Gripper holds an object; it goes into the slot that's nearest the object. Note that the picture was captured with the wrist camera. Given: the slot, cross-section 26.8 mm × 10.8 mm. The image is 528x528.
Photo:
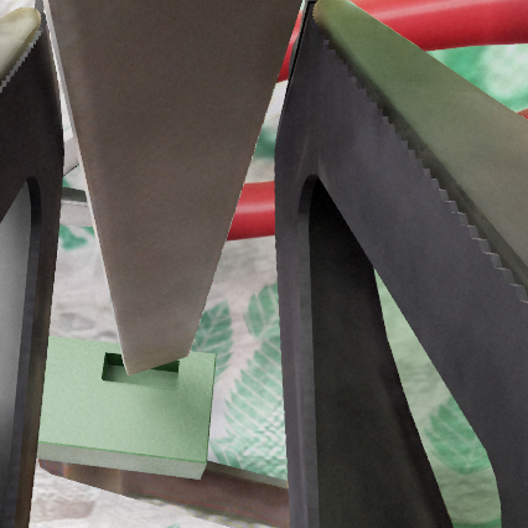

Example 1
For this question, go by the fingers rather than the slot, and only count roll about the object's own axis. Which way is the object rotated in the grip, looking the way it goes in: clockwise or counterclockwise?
counterclockwise

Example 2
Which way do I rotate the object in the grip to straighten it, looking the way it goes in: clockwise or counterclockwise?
clockwise

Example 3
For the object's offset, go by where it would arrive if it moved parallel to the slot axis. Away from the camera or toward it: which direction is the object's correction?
Away from the camera.

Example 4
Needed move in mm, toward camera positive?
-5 mm

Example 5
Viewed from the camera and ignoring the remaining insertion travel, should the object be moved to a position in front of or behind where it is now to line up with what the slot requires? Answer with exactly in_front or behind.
behind

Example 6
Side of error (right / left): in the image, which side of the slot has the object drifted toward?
Right

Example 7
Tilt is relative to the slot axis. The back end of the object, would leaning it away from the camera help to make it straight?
Yes

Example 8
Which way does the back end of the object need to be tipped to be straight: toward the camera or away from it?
The back end needs to be tipped away from the camera.

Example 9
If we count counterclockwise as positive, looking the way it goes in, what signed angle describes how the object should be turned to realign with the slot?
-25°

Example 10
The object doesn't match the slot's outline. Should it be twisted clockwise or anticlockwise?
clockwise
